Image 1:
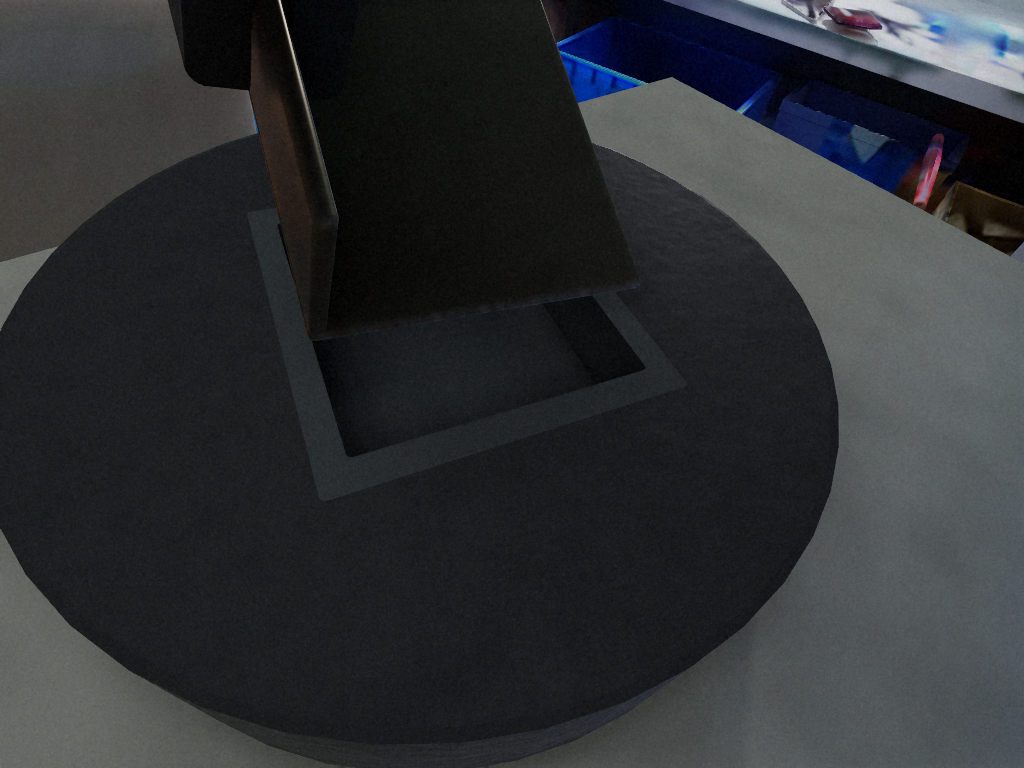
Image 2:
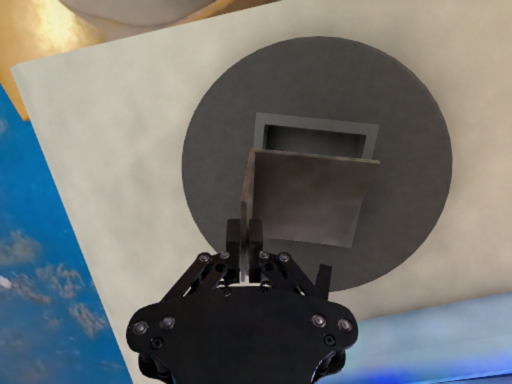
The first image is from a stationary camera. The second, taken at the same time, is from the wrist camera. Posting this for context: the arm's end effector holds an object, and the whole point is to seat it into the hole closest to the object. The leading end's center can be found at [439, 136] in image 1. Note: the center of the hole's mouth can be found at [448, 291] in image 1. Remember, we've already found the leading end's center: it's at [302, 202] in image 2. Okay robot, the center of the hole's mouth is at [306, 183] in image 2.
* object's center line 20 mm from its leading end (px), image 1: [464, 62]
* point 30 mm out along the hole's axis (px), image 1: [449, 190]
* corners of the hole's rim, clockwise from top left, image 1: [276, 223], [510, 187], [647, 368], [347, 458]
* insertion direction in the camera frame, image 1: [-0.10, 0.63, 0.77]
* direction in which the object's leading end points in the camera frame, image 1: [-0.34, 0.26, 0.90]
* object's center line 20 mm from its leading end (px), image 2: [303, 227]
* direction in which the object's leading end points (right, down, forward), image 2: [0.10, -0.72, 0.69]
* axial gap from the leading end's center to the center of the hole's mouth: 42.4 mm
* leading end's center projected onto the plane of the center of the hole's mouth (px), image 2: [303, 182]
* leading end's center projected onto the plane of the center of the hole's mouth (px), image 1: [440, 291]

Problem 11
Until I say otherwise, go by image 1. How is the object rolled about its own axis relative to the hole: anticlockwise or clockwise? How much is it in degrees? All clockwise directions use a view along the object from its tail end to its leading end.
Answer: 1° clockwise

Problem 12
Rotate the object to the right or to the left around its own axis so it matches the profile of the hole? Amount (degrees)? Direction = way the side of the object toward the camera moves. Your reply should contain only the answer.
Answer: 1° right

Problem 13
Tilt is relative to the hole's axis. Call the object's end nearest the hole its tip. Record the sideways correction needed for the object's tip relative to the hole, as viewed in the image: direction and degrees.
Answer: Right, 13°

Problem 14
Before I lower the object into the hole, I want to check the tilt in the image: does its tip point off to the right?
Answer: No

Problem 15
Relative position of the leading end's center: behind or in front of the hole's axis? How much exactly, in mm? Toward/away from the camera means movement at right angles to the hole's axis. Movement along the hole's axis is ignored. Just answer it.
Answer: 0.1 mm in front

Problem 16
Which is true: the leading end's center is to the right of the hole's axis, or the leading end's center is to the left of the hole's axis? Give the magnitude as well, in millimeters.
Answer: 2.2 mm left

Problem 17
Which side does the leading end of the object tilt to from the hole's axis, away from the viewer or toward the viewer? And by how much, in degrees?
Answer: 24° away

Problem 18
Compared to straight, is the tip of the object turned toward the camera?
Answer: No

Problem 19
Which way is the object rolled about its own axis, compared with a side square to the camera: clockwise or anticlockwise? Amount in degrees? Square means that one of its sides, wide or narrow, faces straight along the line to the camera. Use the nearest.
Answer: 31° anticlockwise
